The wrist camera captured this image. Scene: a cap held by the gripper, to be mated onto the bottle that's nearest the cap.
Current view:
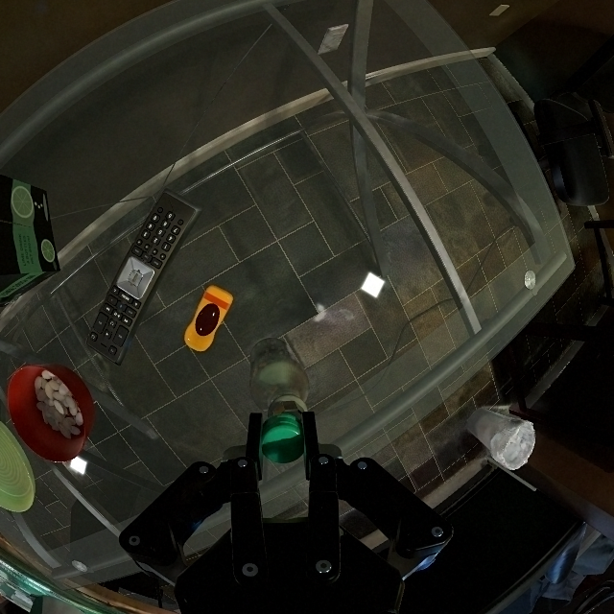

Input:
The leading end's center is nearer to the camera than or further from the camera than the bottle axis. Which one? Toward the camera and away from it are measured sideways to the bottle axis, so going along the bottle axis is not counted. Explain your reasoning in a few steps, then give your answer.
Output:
Leading end at (282, 431), bottle at (291, 423)
Gap along the axis ≈ 3.6 mm
Pushed straight on, it lands at (282, 428)
Its miss has a component of 2.5 px further from the camera
Scale that way ≈ 1.43 px/mm
Offset = 2.5 / 1.43 = 1.7 mm
Answer: Further
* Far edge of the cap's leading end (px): (288, 448)
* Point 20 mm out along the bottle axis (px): (296, 439)
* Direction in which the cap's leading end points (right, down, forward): [-0.09, -0.12, 0.99]
